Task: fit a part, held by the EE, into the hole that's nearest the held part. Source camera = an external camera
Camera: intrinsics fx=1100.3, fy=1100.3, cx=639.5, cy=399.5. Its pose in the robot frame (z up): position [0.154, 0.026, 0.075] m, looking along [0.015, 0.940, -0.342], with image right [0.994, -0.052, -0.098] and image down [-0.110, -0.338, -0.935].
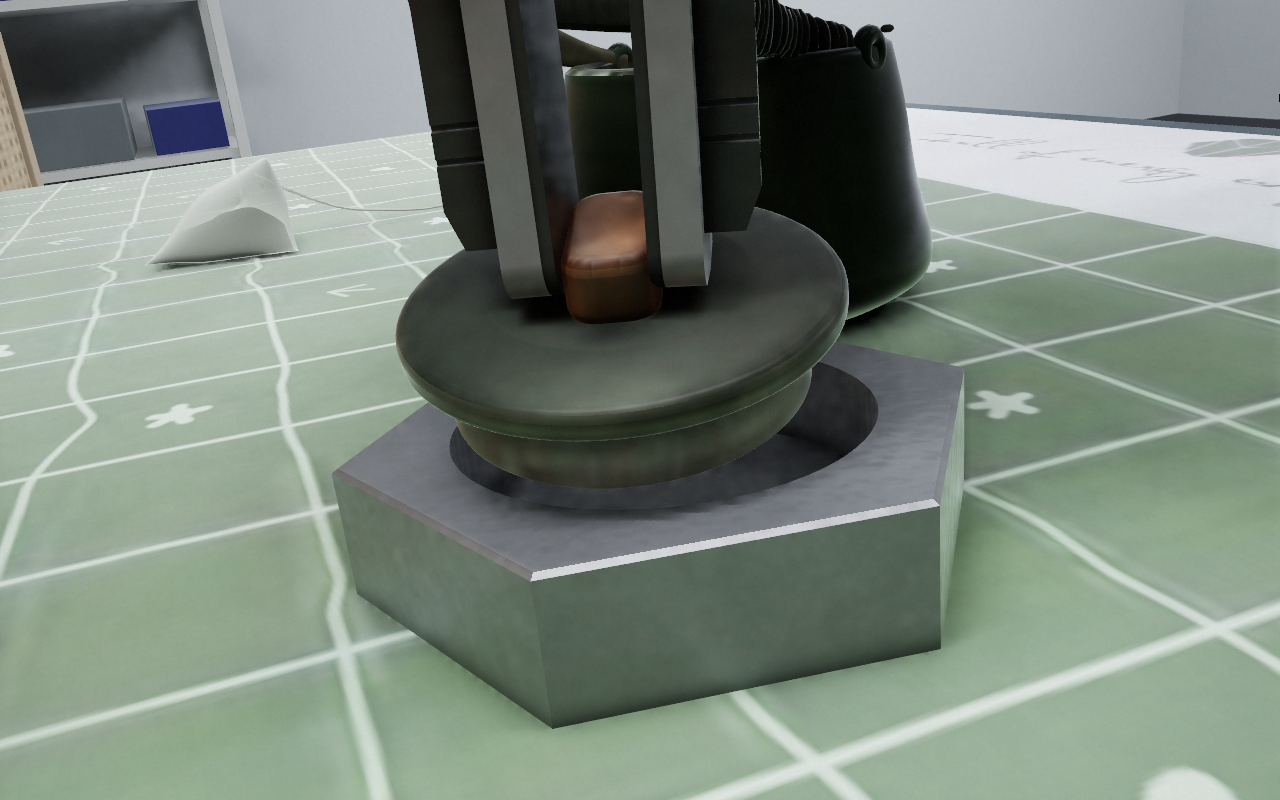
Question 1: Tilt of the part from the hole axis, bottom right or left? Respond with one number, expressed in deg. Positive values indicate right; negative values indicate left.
2
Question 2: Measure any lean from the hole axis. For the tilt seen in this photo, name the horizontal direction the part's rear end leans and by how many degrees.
Left, 2°
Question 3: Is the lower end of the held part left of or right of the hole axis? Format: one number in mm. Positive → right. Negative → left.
-3.7
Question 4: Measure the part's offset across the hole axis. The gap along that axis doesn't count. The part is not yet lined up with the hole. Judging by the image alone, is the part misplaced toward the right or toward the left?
Toward the left
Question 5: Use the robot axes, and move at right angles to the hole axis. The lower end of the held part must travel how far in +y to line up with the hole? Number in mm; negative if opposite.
2.9
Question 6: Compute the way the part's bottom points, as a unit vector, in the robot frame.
[0.03, 0.22, -0.97]
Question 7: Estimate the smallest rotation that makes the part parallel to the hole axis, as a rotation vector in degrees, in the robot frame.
[-13, 2, 0]
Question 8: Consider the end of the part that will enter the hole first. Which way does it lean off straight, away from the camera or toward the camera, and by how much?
Away from the camera, 13°
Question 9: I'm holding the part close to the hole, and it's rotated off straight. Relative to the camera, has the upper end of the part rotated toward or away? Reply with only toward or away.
toward
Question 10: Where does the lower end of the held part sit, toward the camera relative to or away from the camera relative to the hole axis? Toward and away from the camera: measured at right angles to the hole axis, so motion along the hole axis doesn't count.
toward
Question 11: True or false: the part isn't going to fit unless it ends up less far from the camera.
False
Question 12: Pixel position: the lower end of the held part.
(631, 379)
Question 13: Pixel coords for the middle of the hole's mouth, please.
(661, 415)
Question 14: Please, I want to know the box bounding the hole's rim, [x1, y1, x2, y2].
[449, 348, 877, 509]
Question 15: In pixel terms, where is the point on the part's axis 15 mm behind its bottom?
(617, 282)
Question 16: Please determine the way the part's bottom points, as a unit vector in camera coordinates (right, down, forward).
[0.12, 0.83, 0.54]
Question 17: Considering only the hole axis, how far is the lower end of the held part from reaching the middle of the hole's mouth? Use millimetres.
6.8 mm
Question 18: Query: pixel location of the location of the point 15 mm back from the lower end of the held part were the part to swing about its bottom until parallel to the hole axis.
(620, 273)
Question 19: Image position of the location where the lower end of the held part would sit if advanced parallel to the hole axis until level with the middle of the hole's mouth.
(636, 425)
